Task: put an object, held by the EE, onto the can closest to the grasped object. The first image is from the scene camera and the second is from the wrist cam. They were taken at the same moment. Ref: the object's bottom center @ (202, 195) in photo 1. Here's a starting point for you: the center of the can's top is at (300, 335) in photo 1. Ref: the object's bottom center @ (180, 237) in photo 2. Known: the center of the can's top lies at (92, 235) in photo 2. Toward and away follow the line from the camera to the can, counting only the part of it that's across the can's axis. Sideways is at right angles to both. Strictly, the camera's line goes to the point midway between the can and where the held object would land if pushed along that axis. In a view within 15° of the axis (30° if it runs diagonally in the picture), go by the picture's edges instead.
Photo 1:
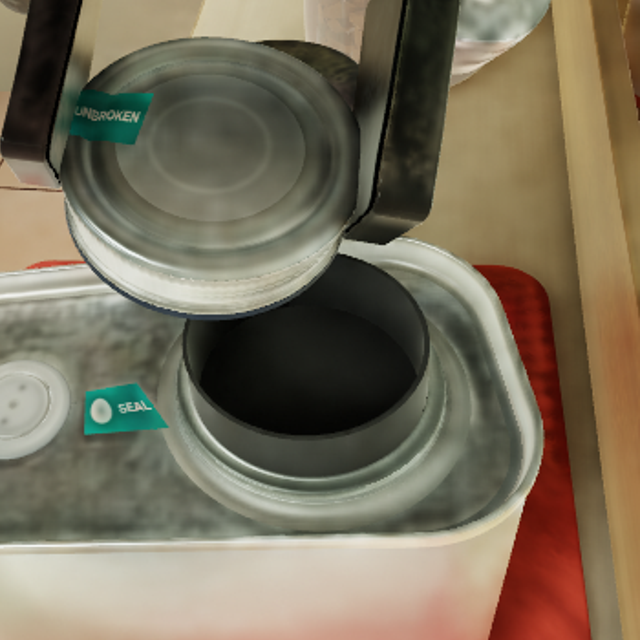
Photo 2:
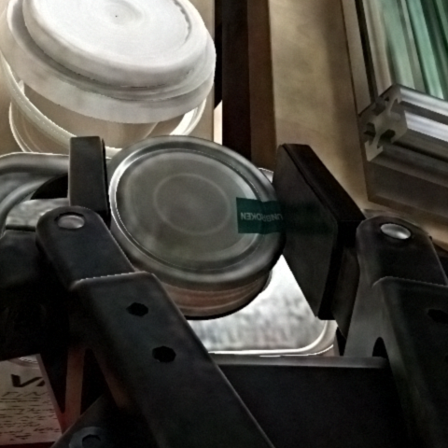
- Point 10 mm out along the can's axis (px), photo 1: (296, 295)
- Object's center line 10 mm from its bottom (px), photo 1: (207, 155)
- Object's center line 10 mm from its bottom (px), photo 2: (189, 210)
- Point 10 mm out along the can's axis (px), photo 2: (106, 219)
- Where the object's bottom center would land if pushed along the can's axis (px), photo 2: (142, 274)
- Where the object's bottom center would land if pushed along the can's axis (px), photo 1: (221, 293)

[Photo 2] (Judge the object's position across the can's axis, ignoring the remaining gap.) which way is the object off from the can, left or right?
right

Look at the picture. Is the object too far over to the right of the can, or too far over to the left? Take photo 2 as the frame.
right

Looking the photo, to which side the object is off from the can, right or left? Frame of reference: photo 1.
Left
